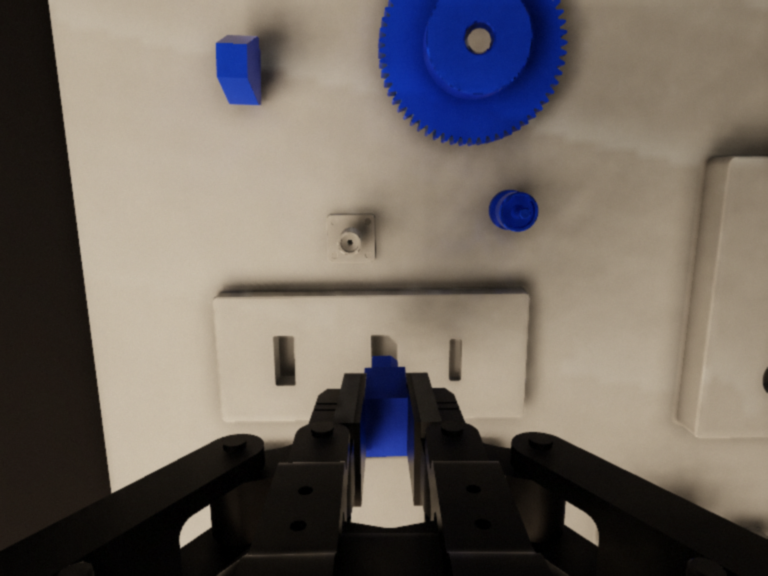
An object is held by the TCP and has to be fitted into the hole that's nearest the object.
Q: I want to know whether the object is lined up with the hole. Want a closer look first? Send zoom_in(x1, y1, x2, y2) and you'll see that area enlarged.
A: zoom_in(310, 300, 480, 470)
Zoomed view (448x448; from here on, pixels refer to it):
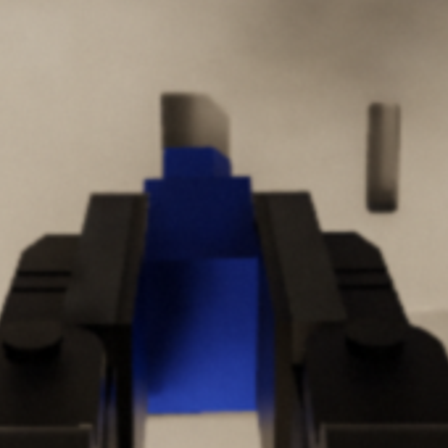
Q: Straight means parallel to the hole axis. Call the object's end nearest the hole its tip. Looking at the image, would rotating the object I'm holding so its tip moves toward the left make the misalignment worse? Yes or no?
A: No
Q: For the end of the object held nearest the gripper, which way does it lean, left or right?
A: left
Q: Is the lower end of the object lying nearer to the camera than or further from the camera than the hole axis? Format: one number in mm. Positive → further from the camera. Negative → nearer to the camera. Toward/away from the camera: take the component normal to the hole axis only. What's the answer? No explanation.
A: -1.9
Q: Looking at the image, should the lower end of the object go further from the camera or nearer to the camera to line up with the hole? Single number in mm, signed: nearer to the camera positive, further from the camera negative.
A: -1.9
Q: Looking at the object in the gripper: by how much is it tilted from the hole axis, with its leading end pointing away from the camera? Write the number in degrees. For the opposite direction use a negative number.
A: -13
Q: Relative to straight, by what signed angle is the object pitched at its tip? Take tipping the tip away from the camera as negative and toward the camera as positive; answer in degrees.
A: +13°
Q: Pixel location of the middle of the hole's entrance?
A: [197, 156]
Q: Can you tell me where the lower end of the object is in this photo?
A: [198, 202]
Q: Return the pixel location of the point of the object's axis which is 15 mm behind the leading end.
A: [200, 276]
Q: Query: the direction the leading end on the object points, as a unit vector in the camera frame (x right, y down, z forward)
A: [-0.01, -0.42, 0.91]
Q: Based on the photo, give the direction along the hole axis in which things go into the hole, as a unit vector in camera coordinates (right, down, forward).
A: [-0.02, -0.20, 0.98]
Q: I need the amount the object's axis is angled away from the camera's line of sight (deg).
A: 34
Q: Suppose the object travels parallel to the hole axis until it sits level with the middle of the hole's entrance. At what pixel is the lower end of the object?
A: [194, 143]
